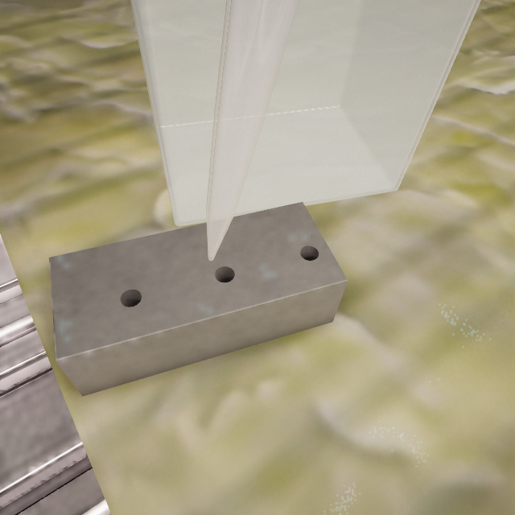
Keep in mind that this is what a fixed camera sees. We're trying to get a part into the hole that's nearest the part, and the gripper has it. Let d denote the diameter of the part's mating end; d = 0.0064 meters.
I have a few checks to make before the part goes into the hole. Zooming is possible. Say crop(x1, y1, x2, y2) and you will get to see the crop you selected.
crop(160, 190, 270, 300)
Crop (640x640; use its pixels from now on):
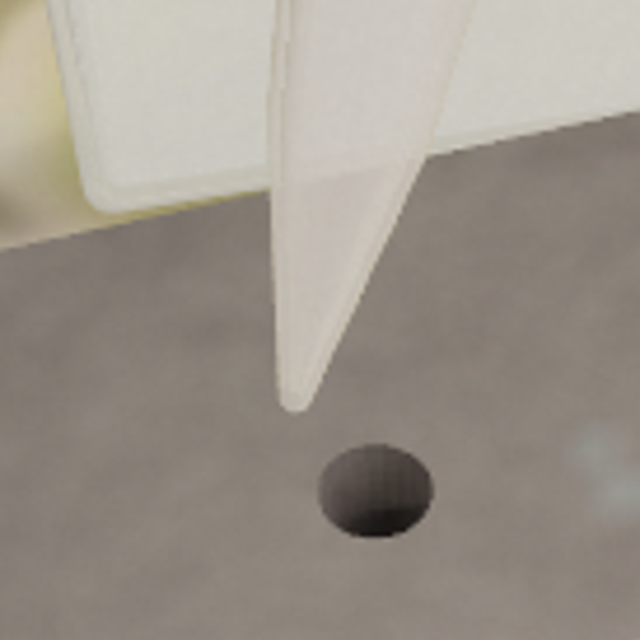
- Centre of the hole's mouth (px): (375, 491)
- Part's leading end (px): (294, 397)
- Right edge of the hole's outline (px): (433, 488)
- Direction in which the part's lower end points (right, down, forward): [-0.18, 0.39, 0.90]
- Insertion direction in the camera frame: [-0.04, 0.62, 0.78]
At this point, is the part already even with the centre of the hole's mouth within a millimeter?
Yes
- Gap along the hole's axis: 0.3 mm
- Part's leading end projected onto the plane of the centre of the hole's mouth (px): (295, 400)
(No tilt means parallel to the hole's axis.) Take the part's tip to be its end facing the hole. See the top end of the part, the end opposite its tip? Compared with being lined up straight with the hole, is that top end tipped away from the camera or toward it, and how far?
Toward the camera, 16 degrees.
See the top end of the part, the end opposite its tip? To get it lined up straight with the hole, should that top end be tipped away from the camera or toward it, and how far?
Away from the camera, 16 degrees.
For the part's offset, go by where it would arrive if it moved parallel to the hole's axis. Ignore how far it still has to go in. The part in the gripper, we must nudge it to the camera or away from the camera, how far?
To the camera, 7.3 mm.
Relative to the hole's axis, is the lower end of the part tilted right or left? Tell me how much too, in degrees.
Left, 6 degrees
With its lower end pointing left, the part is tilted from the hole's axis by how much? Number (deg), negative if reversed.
6
